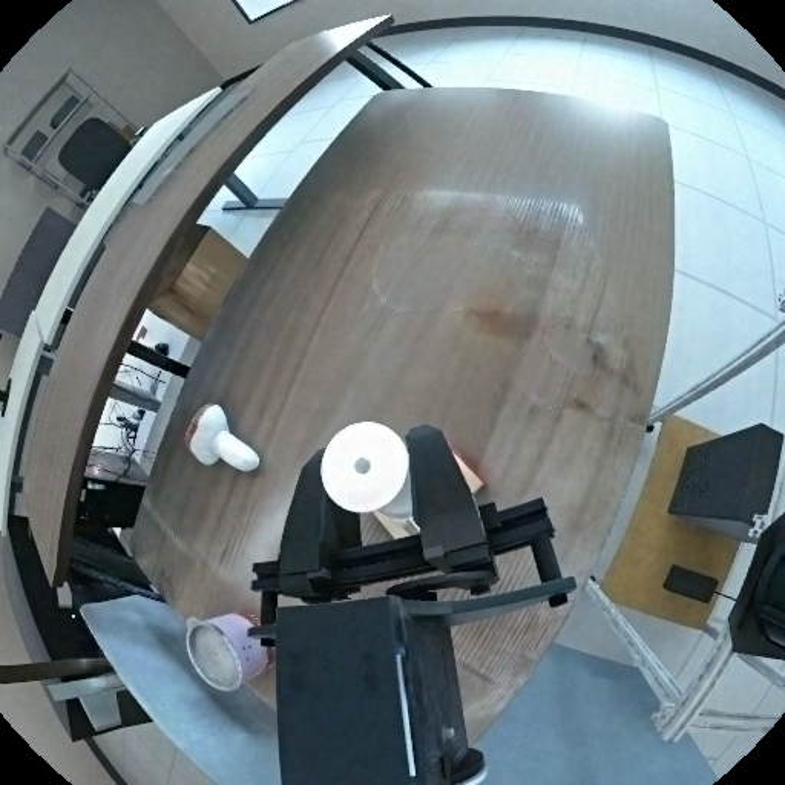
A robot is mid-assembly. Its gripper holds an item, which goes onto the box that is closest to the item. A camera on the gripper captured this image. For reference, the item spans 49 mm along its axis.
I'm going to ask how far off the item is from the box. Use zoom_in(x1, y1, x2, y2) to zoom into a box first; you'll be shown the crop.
zoom_in(300, 360, 570, 630)
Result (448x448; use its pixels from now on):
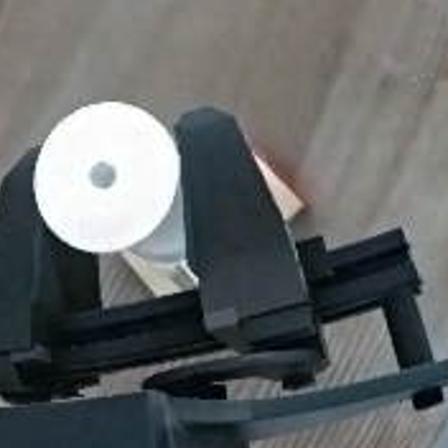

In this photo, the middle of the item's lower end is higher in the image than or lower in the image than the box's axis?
higher

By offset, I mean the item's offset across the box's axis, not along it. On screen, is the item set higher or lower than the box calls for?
higher

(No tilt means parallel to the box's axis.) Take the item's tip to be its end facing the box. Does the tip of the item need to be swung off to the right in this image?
Yes.

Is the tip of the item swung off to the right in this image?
No.

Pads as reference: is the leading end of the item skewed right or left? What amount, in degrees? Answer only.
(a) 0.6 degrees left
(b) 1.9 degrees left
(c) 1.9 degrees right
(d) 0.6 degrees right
b

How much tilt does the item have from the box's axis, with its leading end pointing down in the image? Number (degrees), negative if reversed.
6.5

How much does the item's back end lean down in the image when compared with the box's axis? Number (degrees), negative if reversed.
-6.5
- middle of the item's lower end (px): (167, 208)
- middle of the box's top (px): (201, 220)
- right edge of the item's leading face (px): (222, 208)
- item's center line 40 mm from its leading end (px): (118, 183)
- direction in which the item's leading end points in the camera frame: [0.28, 0.38, 0.88]
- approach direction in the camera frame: [0.33, 0.26, 0.91]
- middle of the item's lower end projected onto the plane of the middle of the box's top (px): (230, 211)
